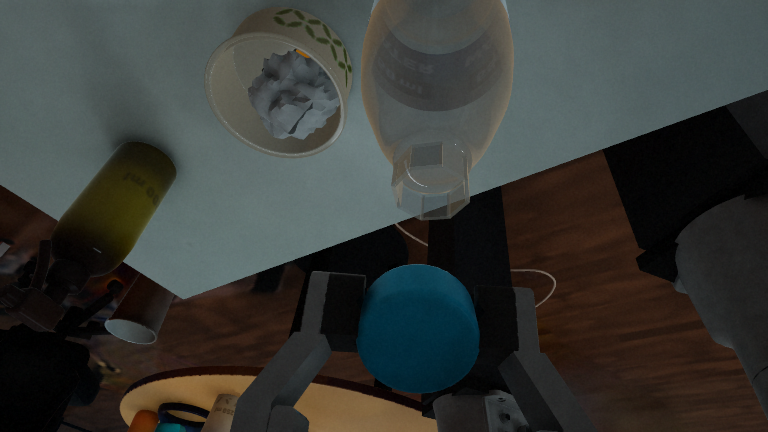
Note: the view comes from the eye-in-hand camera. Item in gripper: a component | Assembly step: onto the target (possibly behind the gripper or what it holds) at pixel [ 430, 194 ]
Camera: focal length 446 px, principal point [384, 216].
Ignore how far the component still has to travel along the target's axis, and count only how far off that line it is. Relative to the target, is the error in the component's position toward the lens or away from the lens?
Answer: Away from the lens
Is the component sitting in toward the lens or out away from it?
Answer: out
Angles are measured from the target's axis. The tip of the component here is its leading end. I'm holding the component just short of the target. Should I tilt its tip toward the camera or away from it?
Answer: Toward the camera.
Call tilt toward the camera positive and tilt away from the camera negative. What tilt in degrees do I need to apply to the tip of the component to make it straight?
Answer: +26.3°
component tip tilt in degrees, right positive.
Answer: -2.4
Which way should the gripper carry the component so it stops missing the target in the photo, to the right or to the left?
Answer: It should carry it to the right.
